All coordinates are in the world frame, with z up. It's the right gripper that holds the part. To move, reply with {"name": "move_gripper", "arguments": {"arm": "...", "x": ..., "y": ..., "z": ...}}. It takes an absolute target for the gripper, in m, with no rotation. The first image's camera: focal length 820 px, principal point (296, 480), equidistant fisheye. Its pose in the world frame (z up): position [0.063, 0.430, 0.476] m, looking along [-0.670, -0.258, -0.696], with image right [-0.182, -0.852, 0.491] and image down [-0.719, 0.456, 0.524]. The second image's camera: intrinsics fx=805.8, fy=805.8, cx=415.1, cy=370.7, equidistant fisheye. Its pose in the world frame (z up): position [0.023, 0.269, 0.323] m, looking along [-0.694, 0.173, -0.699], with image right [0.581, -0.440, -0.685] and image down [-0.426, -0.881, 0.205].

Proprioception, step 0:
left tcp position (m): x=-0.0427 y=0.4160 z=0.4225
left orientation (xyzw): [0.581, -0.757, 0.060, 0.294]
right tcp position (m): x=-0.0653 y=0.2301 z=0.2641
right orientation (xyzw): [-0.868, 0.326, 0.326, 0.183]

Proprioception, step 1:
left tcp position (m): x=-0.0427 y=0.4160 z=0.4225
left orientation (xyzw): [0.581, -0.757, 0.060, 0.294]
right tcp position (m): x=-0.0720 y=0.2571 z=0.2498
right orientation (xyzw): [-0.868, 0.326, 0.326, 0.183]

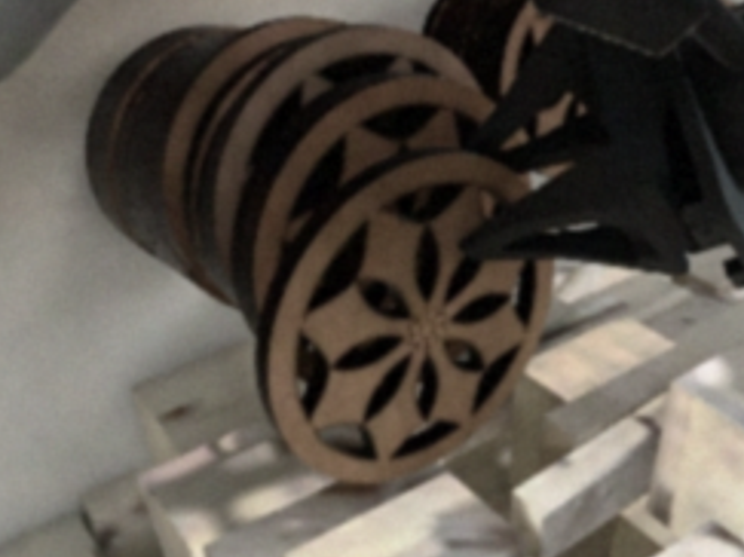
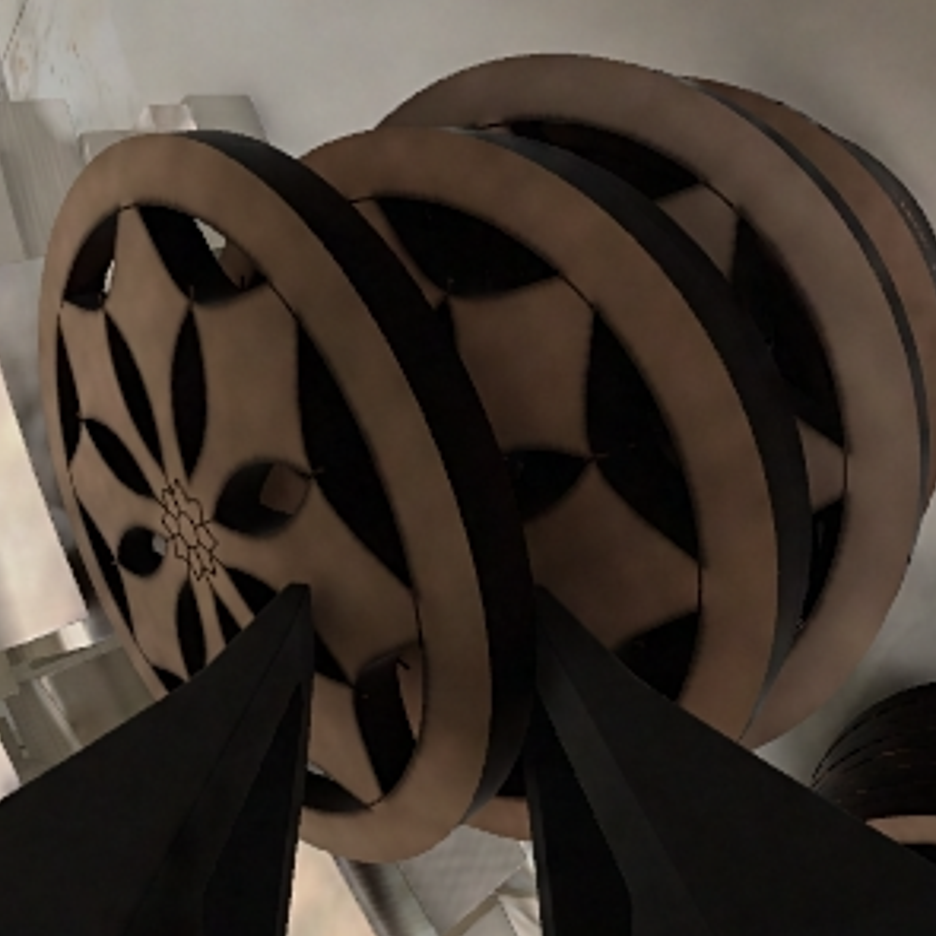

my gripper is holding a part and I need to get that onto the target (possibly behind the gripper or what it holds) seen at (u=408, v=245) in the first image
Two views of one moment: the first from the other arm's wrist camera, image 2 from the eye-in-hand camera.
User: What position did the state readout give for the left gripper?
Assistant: x=-0.0427 y=0.4160 z=0.4225
